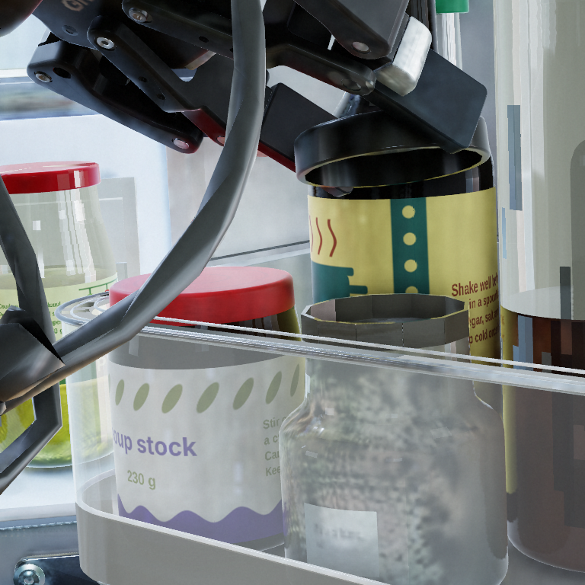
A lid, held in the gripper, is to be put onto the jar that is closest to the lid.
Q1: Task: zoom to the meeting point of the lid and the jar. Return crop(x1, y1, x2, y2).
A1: crop(225, 90, 585, 450)
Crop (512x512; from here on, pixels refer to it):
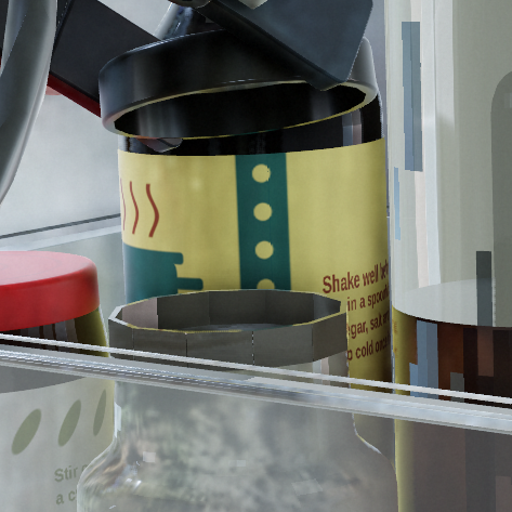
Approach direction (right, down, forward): [0.05, 0.98, 0.17]

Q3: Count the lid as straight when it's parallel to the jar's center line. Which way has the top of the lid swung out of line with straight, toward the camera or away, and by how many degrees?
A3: Away from the camera, 16°

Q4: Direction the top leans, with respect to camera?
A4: Away from the camera.
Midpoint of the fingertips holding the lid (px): (279, 90)

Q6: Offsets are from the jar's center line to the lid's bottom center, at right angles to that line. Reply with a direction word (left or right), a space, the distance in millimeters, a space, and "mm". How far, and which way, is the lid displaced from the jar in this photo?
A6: right 4 mm

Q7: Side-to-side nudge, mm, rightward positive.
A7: -4 mm
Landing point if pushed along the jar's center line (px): (245, 307)
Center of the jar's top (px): (228, 308)
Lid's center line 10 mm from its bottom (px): (234, 65)
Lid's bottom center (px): (239, 111)
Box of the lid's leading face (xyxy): [101, 80, 377, 140]

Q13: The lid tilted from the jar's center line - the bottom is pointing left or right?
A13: Right

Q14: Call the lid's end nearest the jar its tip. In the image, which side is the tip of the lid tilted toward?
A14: Right

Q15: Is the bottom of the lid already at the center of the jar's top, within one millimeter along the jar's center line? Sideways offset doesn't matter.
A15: No
